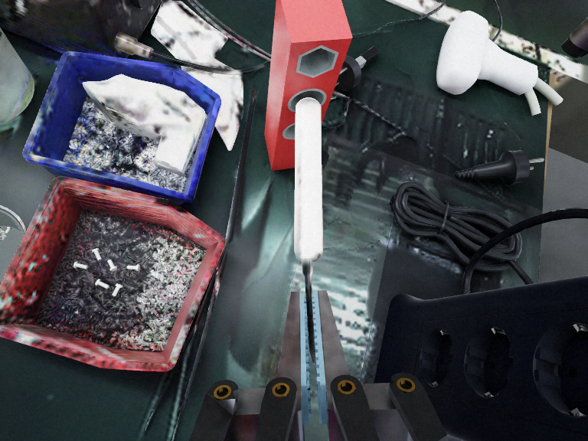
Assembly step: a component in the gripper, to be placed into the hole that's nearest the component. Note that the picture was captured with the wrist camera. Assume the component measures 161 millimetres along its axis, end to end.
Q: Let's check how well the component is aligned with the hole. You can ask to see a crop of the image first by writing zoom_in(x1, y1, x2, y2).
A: zoom_in(230, 50, 370, 190)
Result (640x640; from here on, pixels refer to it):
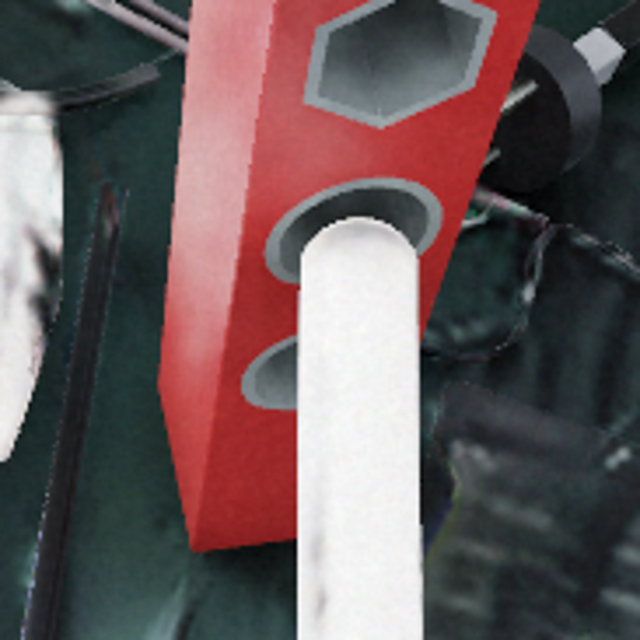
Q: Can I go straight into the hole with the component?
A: No. Swing the component's rear end 11° right and 6° farther from the camera, pivoting on its leading end. Then slide it straight in.
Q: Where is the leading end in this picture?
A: (357, 246)
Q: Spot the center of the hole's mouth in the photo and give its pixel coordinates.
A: (352, 236)
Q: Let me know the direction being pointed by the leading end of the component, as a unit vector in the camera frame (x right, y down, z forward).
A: [0.00, -0.94, 0.34]
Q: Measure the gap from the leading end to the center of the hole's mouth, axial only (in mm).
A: 2.7
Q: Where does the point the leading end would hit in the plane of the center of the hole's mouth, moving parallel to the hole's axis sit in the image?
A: (353, 230)
